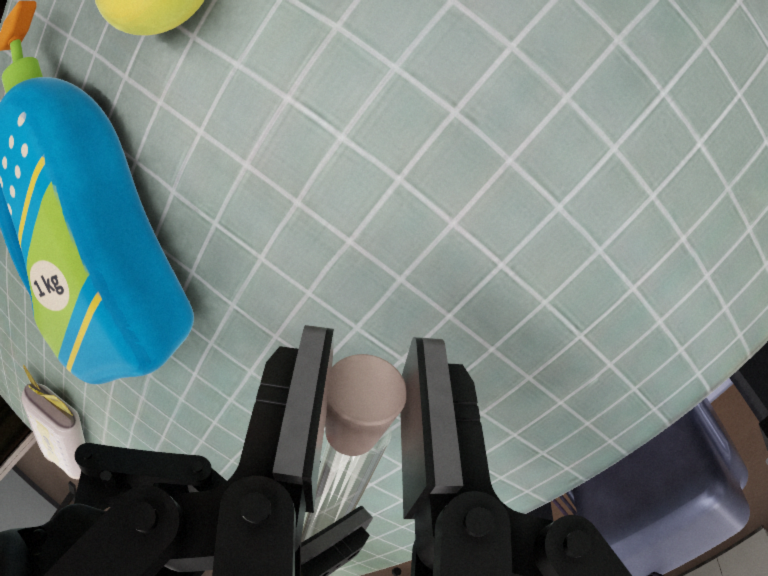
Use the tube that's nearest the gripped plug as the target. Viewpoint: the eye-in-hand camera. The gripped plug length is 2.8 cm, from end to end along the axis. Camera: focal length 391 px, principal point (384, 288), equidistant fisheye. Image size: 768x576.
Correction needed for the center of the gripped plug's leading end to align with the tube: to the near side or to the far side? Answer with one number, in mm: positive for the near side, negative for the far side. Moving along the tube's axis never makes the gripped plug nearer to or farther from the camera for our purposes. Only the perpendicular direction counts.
-7.4

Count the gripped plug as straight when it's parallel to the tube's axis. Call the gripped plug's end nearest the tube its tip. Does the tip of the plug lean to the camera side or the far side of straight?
It leans to the far side, by 14°.

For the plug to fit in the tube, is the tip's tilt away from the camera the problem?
Yes

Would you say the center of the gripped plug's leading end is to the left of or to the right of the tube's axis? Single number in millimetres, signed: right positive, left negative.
-2.7
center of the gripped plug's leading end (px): (351, 432)
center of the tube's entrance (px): (362, 427)
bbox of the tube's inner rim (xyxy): [336, 407, 388, 449]
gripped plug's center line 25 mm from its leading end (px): (365, 392)
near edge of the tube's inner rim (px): (355, 447)
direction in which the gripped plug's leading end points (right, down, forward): [-0.20, 0.69, 0.69]
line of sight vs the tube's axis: 40 degrees
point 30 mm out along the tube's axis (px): (389, 359)
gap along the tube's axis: 4.8 mm
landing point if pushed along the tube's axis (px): (348, 441)
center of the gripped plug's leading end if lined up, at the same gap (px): (366, 418)
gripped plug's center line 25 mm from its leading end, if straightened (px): (372, 373)
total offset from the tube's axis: 7.9 mm
